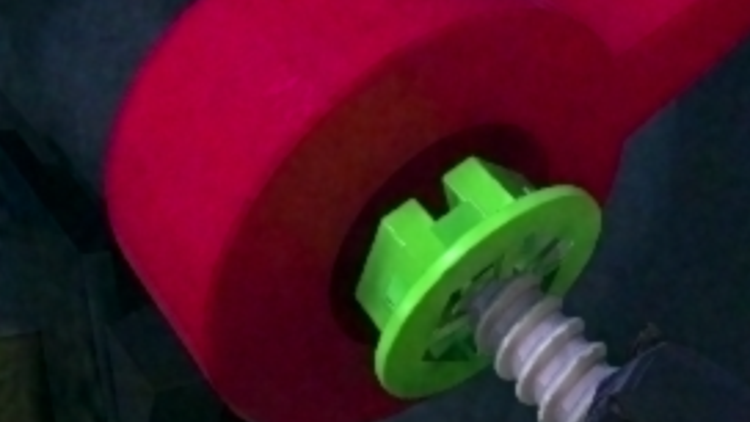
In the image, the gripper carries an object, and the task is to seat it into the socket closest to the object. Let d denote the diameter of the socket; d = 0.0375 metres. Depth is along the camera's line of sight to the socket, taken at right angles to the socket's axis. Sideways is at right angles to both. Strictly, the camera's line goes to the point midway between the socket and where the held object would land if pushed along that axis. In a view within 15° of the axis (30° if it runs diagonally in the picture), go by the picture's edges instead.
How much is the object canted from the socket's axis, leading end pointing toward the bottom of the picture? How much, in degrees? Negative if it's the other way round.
-4
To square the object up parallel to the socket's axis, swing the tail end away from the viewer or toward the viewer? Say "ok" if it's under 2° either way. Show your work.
If it were straight, the object would be seen about 56° from end-on
It's seen about 63° from end-on
Its tail end leans 63 - 56 = 7° away from the viewer, so its leading end points toward the viewer
Answer: Toward
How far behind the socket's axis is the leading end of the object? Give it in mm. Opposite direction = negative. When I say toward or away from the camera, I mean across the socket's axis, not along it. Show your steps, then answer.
Leading end at (439, 230), socket at (448, 238)
Gap along the axis ≈ 3.2 mm
Pushed straight in, it lands at (424, 216)
Its miss has a component of 31.8 px toward the viewer
Scale that way ≈ 4.19 px/mm
Offset = 31.8 / 4.19 = 7.6 mm
Answer: -7.6
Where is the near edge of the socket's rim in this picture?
(387, 179)
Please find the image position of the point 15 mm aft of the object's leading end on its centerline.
(510, 312)
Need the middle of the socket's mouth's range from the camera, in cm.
13.3 cm
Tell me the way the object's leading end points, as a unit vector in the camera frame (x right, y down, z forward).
[-0.64, -0.62, 0.46]
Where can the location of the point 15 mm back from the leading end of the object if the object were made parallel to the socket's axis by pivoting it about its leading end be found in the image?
(511, 302)
